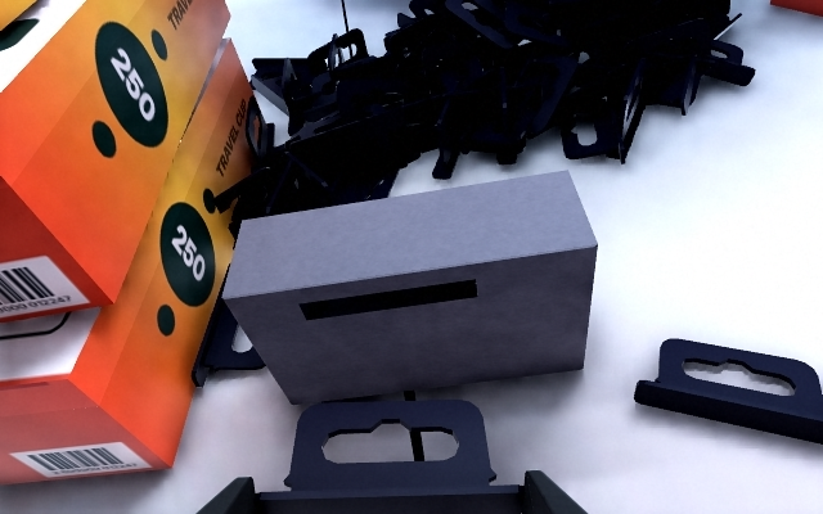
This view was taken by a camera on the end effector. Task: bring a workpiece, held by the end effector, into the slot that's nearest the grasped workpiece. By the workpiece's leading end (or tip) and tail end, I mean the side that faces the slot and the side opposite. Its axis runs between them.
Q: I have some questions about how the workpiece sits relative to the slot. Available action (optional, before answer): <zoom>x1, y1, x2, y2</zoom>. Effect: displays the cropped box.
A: <zoom>200, 124, 590, 514</zoom>
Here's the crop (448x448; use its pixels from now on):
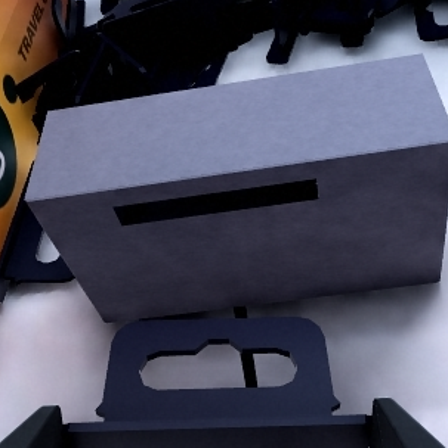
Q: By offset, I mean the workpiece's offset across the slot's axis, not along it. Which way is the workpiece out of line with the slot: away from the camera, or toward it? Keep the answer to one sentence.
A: It is out of line away from the camera.
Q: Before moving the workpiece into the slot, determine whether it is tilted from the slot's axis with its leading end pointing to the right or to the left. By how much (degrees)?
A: right, 1°
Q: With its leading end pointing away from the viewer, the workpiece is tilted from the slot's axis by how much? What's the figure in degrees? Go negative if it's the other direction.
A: 7
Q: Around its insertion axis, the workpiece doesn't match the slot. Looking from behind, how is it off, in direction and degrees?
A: Clockwise by 10°
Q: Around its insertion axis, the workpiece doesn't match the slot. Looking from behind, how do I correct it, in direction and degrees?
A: Counter-clockwise by 10°
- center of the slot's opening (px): (216, 203)
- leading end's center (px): (218, 321)
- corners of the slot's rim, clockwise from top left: (112, 207), (316, 178), (318, 199), (121, 225)
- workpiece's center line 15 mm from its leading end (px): (218, 390)
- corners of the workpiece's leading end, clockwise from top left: (123, 320), (313, 316), (312, 321), (124, 326)
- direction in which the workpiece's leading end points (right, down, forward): [-0.03, -0.63, 0.78]
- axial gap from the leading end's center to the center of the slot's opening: 28 mm
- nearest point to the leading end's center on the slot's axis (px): (217, 313)
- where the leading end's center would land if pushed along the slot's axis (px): (216, 211)
